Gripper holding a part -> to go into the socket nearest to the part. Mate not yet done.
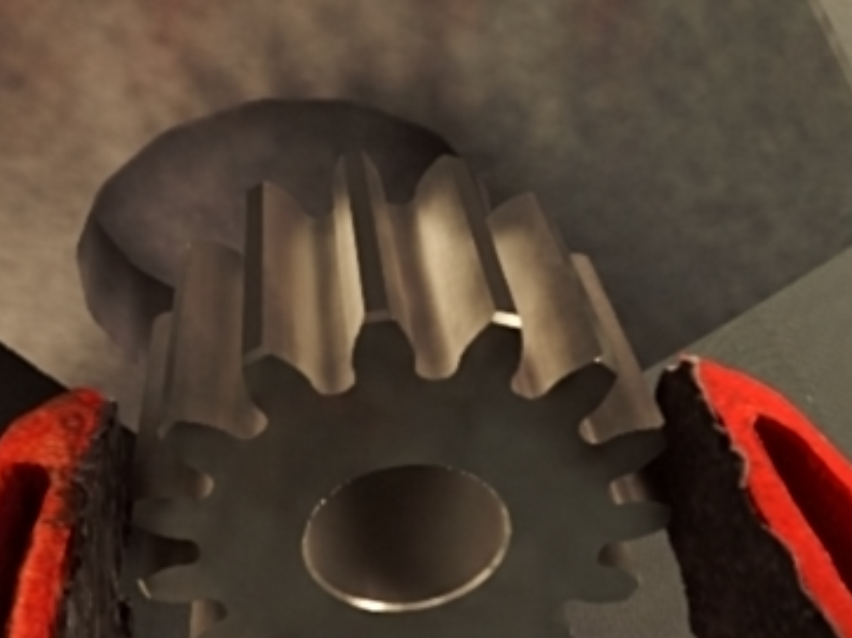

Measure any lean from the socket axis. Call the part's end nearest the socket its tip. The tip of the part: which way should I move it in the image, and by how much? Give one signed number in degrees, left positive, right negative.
2°
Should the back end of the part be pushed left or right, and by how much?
Right, 2°
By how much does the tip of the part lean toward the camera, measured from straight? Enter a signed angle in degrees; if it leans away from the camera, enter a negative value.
-14°
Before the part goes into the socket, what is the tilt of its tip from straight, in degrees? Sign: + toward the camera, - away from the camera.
-14°
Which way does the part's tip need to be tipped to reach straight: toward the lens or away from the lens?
Toward the lens, by 14°.
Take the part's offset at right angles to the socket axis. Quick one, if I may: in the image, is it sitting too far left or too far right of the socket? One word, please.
right
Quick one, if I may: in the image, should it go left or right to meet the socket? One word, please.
left
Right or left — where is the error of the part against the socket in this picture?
Right
